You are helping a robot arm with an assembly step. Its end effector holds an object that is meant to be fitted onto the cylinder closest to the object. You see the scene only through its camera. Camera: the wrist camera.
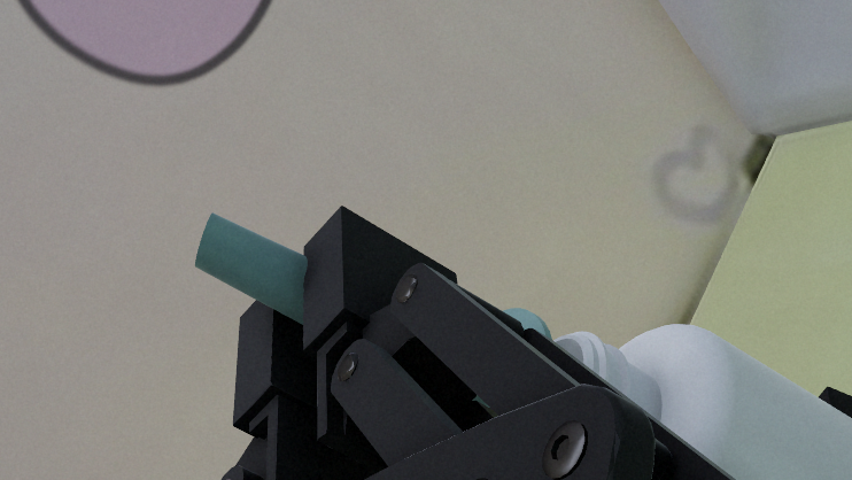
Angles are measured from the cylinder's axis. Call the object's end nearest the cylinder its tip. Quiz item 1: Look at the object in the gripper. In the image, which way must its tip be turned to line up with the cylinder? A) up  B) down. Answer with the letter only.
B

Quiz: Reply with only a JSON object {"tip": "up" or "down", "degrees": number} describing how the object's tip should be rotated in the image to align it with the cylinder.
{"tip": "down", "degrees": 4}

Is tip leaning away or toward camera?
away
